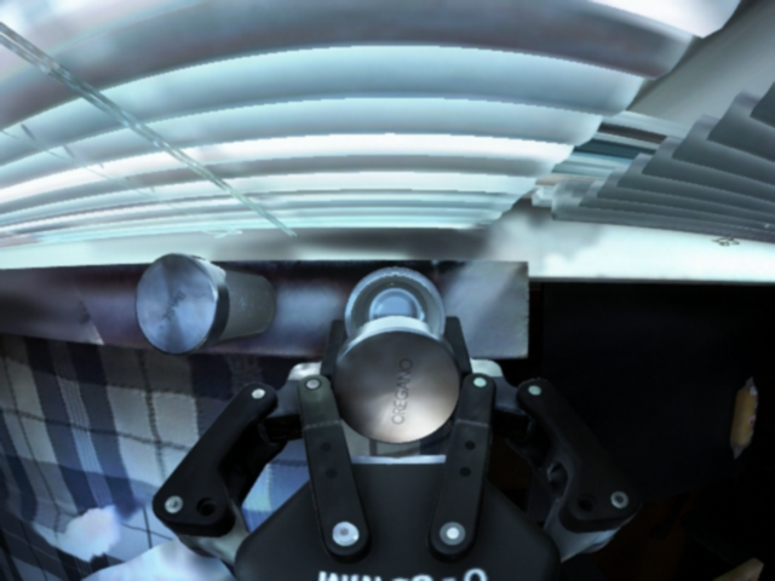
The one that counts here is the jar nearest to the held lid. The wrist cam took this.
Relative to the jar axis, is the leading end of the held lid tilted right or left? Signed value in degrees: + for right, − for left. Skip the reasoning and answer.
-1
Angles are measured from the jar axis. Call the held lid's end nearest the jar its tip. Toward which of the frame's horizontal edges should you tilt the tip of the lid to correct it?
Toward the bottom edge
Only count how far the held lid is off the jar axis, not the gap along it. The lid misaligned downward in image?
Yes
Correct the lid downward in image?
No
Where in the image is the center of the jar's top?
x=395, y=319
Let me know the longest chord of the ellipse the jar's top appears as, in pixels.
101 px
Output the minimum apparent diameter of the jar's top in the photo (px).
99 px
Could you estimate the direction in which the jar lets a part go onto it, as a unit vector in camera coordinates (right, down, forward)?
[0.02, 0.03, 1.00]
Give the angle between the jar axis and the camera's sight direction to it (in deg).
3°
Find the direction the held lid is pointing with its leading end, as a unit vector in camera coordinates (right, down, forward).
[0.00, -0.21, 0.98]
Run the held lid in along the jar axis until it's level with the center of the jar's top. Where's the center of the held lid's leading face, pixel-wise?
x=396, y=370
